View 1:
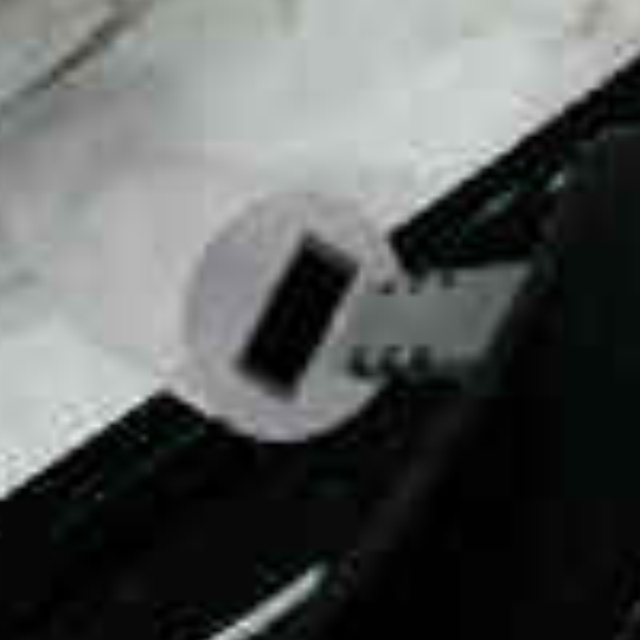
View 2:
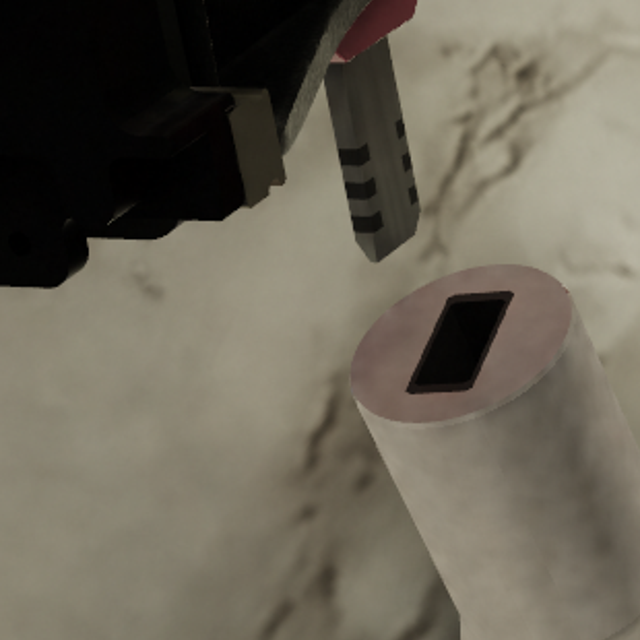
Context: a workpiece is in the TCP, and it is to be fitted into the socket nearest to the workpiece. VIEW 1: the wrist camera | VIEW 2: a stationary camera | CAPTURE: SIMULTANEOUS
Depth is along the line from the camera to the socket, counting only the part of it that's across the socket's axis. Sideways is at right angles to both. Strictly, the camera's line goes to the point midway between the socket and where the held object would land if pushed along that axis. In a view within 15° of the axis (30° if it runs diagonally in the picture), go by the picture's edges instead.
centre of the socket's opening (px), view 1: [297, 317]
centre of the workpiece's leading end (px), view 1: [346, 332]
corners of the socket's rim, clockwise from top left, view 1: [303, 243], [352, 273], [292, 389], [240, 362]
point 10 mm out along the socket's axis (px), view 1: [346, 336]
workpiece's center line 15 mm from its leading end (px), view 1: [459, 322]
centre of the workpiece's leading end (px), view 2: [393, 249]
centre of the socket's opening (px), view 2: [460, 342]
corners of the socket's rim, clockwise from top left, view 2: [451, 302], [506, 298], [469, 382], [413, 385]
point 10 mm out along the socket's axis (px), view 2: [429, 276]
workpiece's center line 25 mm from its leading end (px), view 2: [352, 41]
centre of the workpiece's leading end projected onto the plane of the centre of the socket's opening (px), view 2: [436, 343]
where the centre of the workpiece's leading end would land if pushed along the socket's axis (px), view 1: [276, 304]
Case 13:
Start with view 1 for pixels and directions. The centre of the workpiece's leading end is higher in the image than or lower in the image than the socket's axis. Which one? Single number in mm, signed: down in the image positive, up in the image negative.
0
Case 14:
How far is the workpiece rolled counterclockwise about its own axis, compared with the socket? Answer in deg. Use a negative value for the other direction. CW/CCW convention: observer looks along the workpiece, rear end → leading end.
-8
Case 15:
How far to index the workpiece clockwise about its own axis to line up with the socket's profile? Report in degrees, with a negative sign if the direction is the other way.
-8
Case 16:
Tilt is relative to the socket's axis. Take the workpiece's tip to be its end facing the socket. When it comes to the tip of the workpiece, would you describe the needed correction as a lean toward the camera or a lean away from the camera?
Away
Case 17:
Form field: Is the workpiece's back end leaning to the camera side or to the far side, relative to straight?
The back end leans 6° to the far side.
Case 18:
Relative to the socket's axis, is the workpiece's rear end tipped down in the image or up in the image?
up
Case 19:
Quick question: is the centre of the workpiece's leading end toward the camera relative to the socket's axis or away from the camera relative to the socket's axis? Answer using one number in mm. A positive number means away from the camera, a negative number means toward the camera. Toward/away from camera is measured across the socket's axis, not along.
-3
